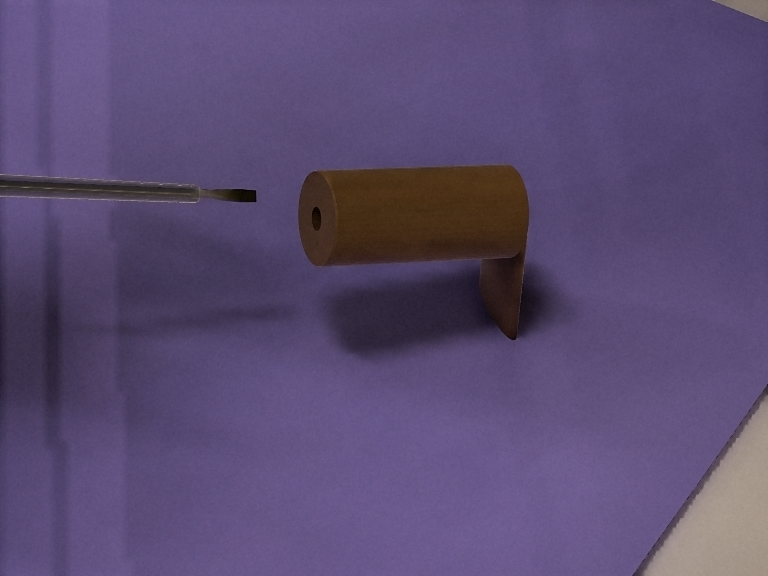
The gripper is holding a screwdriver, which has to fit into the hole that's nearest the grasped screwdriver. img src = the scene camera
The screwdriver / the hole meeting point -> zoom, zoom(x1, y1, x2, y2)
zoom(120, 100, 380, 360)
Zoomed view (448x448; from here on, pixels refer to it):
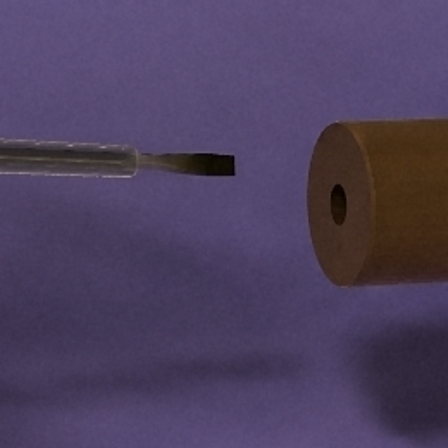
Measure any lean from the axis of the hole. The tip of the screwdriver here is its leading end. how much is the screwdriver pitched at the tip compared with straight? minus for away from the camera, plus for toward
+2.0°
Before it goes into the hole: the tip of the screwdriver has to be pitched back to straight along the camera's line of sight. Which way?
Away from the lens
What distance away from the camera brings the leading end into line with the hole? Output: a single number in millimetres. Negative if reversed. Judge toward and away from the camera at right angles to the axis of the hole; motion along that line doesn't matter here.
-5.8
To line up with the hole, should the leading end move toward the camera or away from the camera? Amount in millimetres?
Toward, 5.8 mm
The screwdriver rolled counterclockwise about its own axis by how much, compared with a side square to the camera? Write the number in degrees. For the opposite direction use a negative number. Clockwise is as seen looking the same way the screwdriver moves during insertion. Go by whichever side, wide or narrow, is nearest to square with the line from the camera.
12.4
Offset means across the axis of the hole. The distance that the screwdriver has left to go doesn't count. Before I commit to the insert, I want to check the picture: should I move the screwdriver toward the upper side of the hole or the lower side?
Move it toward the lower side in the picture.
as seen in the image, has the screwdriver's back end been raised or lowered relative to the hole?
it's been raised.
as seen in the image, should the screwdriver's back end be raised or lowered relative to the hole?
it should be lowered.
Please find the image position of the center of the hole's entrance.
(338, 204)
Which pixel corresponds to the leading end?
(234, 166)
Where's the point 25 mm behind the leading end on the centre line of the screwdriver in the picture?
(58, 158)
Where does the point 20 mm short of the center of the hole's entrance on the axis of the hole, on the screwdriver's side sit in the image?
(201, 210)
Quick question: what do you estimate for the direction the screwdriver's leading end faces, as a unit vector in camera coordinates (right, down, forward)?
[0.92, 0.03, 0.38]
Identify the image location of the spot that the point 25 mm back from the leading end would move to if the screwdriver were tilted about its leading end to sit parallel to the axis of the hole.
(60, 172)
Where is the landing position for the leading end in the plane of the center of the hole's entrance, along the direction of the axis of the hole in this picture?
(320, 162)
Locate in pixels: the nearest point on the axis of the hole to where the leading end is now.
(251, 208)
